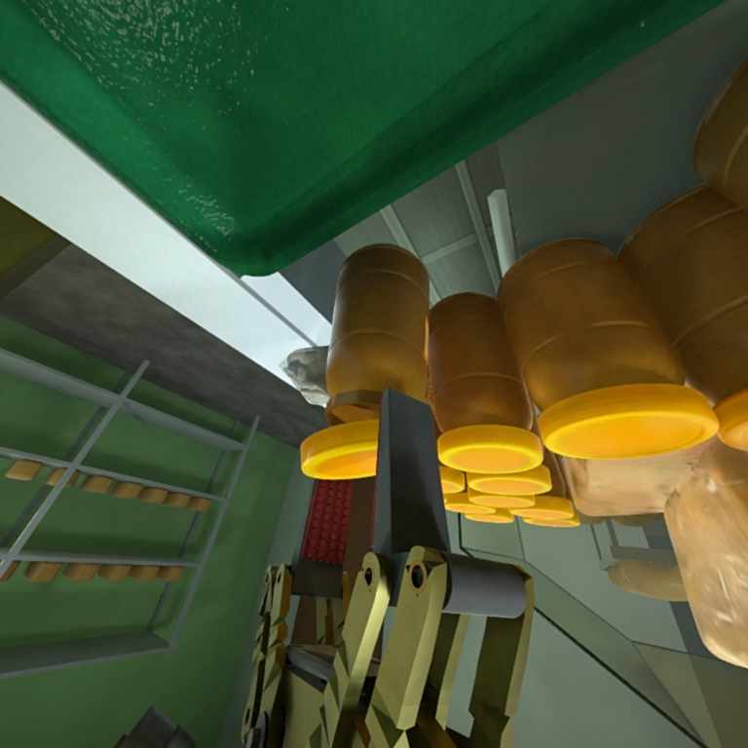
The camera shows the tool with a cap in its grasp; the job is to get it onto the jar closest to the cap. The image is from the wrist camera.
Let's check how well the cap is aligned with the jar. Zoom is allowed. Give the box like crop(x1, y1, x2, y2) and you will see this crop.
crop(220, 310, 430, 520)
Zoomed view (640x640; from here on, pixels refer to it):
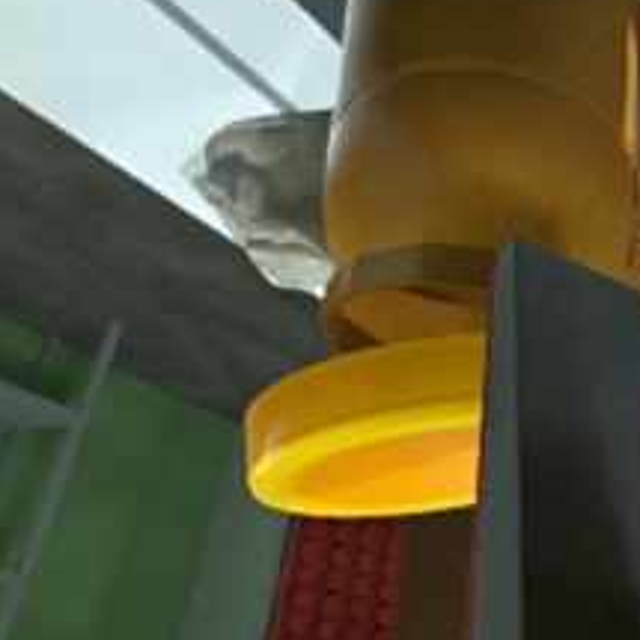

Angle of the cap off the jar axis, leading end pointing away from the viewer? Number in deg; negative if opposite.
0

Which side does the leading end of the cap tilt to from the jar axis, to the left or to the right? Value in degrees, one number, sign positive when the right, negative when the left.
-15

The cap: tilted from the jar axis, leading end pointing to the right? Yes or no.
No

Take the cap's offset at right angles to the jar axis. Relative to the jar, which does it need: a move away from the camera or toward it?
away

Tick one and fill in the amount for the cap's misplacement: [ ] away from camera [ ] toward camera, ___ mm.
Toward camera, 5.4 mm

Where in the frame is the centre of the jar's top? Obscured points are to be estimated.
[463, 349]

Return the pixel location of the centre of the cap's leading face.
[431, 405]

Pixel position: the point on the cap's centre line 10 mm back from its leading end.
[439, 467]

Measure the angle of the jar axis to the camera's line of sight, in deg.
68

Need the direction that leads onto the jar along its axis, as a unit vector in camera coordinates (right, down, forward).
[0.12, -0.83, 0.54]

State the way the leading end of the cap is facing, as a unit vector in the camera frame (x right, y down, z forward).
[-0.14, -0.84, 0.52]

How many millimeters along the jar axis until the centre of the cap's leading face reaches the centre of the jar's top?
12.7 mm

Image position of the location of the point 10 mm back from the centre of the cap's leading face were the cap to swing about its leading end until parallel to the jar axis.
[422, 467]

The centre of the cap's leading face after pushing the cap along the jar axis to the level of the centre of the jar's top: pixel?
[442, 334]

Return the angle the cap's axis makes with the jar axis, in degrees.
15
